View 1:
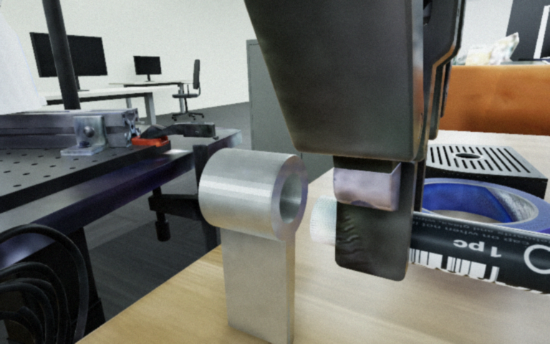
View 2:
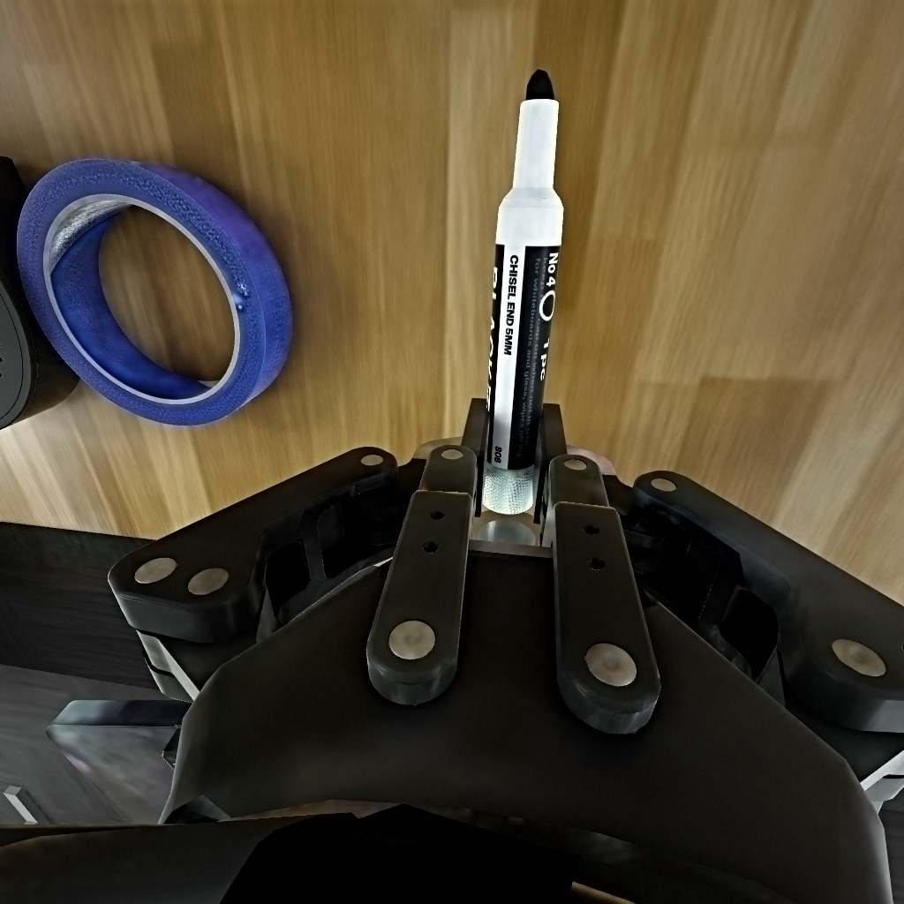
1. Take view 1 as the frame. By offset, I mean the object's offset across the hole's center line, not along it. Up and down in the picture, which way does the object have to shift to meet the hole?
Up

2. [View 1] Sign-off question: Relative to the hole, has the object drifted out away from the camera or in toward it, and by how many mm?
Out away from the camera, 3 mm
